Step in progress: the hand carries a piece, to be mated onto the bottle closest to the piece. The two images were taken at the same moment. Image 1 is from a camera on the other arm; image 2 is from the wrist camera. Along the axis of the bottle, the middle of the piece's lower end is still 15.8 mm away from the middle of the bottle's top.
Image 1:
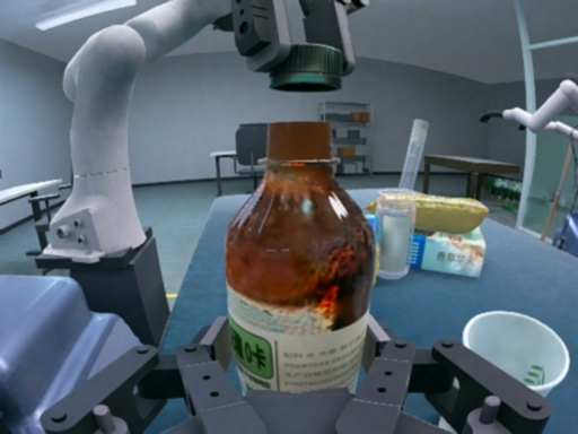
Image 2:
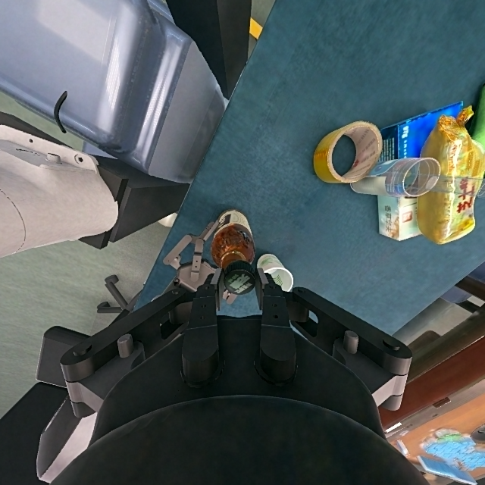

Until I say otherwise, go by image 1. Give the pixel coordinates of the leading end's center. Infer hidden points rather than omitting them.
[305, 87]

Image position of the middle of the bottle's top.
[299, 123]

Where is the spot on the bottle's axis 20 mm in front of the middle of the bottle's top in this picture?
[298, 74]

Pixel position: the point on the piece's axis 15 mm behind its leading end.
[305, 54]

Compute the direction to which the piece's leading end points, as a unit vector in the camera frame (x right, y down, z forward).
[0.00, 0.95, 0.30]

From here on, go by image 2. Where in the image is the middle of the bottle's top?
[232, 269]

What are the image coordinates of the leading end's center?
[239, 273]

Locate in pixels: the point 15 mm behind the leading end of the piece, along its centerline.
[239, 282]

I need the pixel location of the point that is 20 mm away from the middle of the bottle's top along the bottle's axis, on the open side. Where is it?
[232, 279]

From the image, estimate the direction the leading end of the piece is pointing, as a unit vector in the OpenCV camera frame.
[-0.02, -0.40, 0.92]

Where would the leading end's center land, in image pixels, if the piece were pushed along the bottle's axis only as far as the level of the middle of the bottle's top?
[239, 265]

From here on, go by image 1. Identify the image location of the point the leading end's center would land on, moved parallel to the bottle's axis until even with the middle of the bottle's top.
[305, 124]

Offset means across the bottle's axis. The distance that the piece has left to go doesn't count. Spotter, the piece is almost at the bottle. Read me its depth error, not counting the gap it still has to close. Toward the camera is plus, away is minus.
-8.6 mm

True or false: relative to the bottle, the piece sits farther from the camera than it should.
True
